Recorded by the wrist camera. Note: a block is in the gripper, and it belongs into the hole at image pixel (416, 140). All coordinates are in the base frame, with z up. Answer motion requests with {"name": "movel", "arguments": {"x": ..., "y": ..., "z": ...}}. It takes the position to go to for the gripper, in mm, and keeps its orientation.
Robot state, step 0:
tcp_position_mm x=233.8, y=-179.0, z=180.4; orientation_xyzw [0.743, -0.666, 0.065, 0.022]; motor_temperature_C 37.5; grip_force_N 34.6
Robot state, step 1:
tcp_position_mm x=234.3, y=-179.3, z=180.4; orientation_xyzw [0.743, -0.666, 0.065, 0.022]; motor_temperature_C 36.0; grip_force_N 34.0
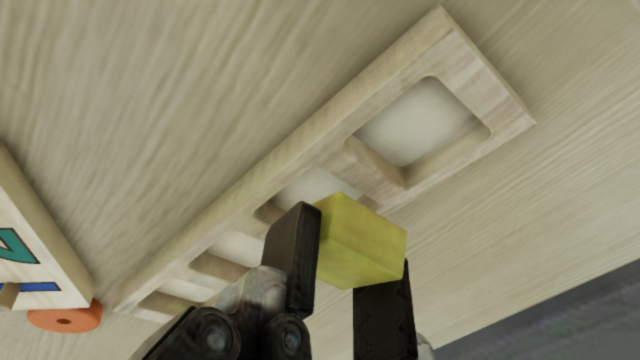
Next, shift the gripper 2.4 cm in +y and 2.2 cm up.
{"name": "movel", "arguments": {"x": 234.3, "y": -155.3, "z": 202.4}}
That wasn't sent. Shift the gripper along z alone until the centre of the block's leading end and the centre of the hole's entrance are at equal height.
{"name": "movel", "arguments": {"x": 234.3, "y": -179.3, "z": 162.2}}
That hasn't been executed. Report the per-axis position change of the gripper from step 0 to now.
x=0.5, y=-0.3, z=0.0
